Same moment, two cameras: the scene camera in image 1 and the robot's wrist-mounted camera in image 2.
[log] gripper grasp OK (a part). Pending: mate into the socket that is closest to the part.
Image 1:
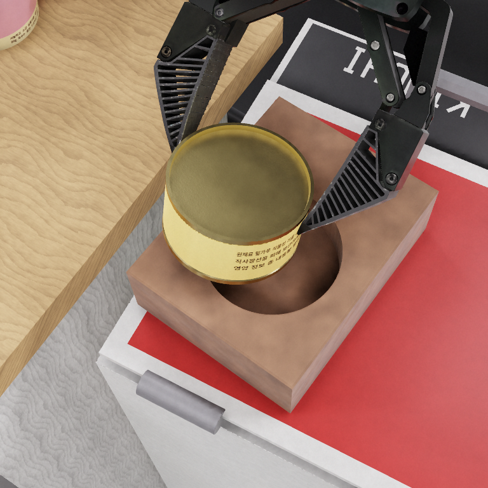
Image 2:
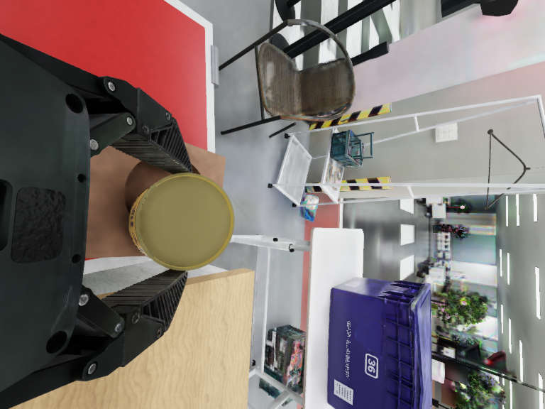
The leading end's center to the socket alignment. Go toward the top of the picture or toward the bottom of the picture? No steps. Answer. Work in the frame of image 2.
Up
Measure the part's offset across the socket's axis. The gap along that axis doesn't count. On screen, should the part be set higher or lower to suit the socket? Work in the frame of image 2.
higher
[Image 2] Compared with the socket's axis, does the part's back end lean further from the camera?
No
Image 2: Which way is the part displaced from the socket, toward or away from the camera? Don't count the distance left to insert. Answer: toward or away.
away
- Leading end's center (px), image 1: (231, 224)
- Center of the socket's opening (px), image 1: (272, 248)
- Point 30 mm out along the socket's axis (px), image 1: (272, 223)
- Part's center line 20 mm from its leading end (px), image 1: (235, 202)
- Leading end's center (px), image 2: (176, 221)
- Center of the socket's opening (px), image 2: (171, 195)
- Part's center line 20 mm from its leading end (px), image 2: (183, 221)
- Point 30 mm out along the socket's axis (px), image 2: (187, 194)
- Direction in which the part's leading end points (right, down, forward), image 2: [-0.63, 0.07, 0.78]
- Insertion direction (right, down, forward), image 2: [-0.76, 0.00, 0.65]
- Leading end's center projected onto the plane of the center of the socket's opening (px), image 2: (172, 220)
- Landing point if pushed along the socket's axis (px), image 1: (232, 231)
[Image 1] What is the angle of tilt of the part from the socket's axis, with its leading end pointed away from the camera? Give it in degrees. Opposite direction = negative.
-7
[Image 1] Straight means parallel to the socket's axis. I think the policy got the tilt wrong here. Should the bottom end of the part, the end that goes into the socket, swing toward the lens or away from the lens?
away
